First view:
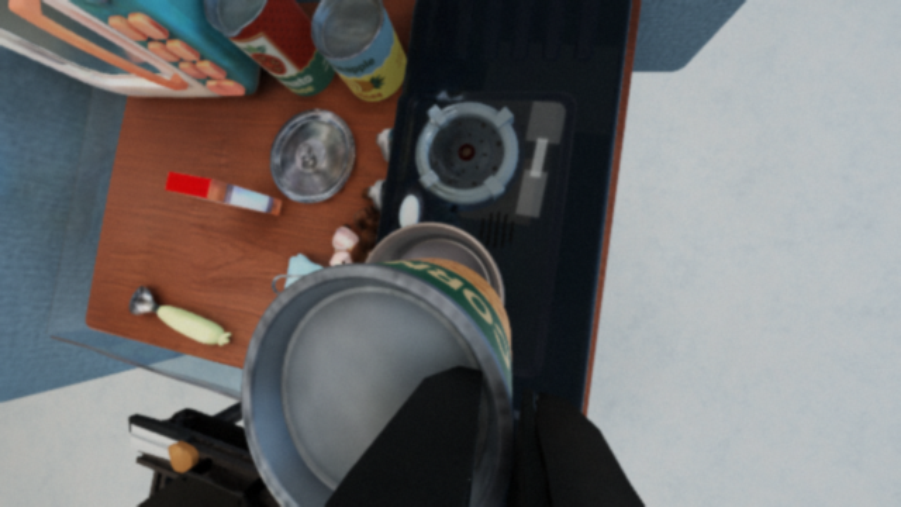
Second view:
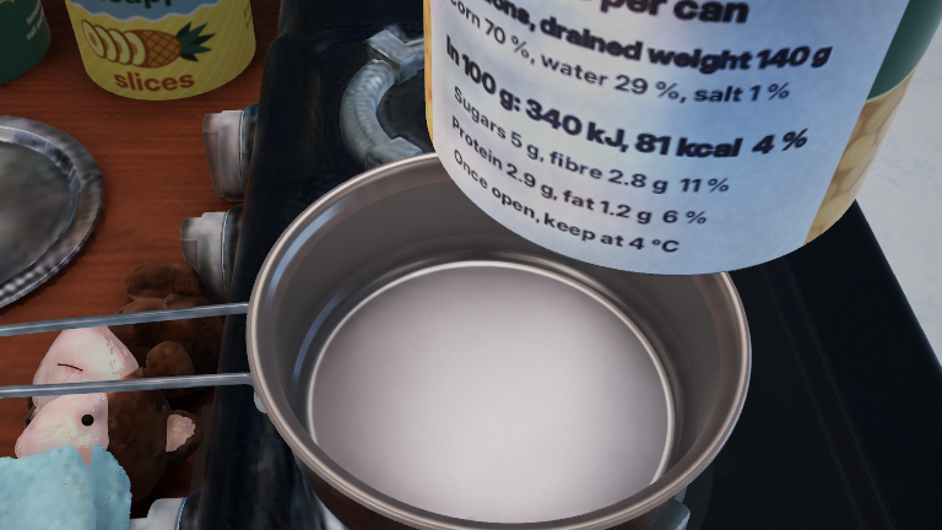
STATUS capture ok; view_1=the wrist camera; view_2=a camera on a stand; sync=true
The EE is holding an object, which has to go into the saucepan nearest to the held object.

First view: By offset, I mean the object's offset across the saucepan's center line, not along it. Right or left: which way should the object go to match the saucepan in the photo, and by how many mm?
Left, 16.6 mm

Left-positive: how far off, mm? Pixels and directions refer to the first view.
-16.6 mm

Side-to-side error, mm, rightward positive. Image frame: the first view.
16.6 mm

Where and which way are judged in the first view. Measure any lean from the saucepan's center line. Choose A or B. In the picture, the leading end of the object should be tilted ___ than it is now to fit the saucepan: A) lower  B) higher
A

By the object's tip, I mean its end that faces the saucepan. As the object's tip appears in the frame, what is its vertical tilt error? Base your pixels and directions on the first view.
Tip tilted up

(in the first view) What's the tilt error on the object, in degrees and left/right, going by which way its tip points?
3° right

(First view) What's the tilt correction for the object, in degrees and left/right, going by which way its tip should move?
3° left

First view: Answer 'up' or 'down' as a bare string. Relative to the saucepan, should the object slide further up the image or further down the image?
up
